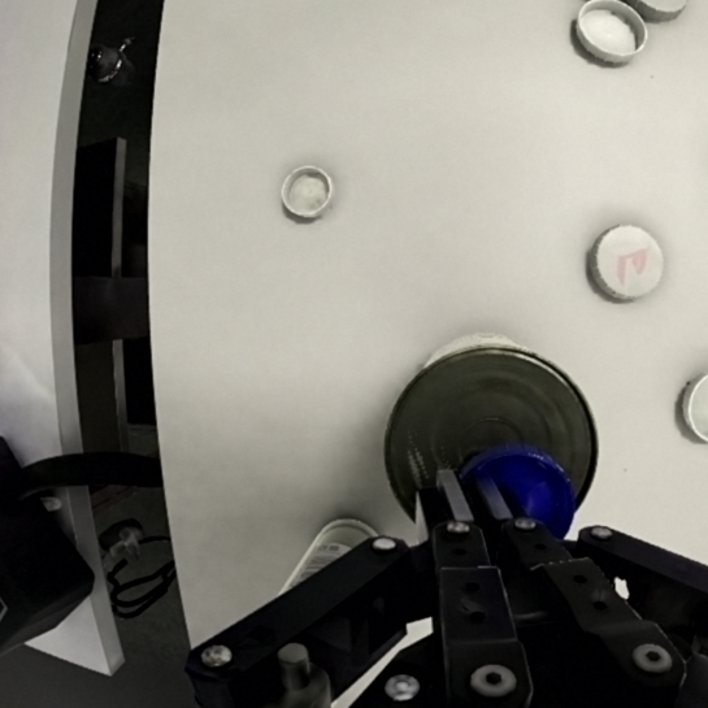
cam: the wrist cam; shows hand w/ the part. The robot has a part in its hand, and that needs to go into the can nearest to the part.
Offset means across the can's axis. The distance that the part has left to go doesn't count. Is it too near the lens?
No
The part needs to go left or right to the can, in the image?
Left
